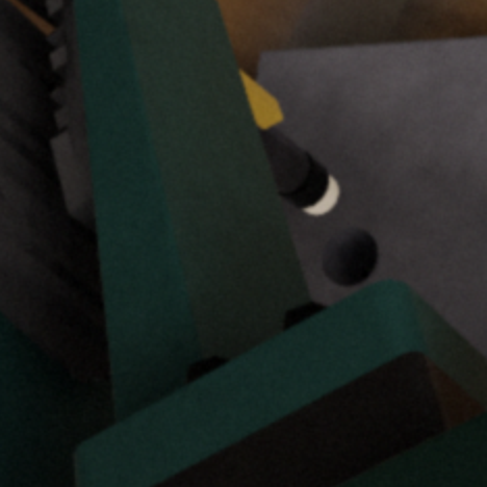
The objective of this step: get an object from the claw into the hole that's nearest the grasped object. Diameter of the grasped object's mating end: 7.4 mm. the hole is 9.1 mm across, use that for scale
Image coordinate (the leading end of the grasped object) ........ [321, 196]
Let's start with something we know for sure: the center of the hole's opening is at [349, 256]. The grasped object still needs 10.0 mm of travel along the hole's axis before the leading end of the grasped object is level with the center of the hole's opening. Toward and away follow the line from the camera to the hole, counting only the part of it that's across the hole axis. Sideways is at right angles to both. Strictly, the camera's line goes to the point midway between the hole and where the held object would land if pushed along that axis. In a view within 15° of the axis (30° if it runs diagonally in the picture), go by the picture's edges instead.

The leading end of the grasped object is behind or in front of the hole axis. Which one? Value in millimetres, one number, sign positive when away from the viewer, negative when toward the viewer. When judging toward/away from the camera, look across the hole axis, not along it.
3.6
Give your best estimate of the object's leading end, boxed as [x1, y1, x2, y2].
[302, 176, 340, 216]
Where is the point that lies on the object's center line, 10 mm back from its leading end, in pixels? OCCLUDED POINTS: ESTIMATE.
[289, 171]
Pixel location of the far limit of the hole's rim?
[328, 240]
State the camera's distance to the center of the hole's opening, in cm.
23.4 cm
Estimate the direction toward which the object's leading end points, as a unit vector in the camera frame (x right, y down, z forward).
[0.55, 0.45, 0.71]
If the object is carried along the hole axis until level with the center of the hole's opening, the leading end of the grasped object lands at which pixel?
[351, 218]
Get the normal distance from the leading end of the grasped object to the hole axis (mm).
5.9 mm
